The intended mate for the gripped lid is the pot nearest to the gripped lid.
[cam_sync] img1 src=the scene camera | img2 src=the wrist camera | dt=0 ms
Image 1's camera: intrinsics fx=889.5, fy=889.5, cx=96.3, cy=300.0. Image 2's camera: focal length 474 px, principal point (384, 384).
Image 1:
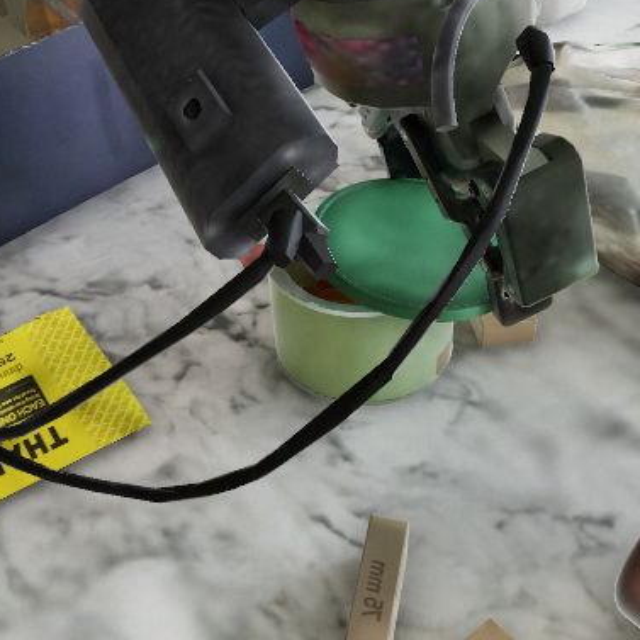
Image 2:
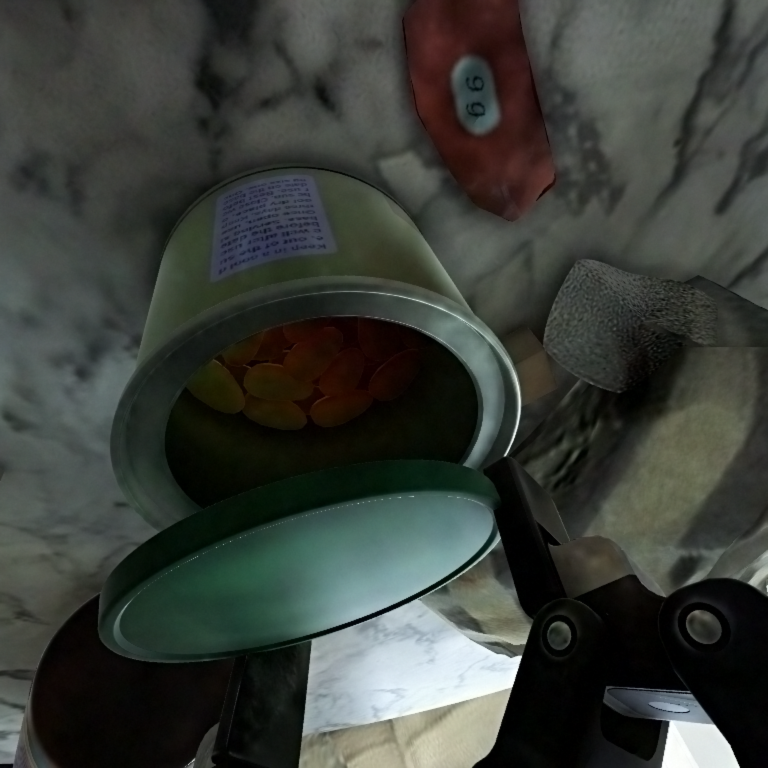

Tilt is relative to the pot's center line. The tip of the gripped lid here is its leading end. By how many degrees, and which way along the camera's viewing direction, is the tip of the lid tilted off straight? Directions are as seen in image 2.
10° toward the camera

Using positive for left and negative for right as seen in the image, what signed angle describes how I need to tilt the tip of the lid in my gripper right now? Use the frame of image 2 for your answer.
-4°

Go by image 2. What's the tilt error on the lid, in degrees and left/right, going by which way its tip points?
4° left

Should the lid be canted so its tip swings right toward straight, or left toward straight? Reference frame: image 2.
Right

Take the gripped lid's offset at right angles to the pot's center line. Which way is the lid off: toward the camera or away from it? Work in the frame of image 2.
Away from the camera, 24.6 mm.

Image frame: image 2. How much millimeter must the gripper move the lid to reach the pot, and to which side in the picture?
7.2 mm to the right

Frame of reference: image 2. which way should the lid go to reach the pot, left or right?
right

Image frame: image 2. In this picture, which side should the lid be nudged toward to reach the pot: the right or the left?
It should be nudged toward the right.
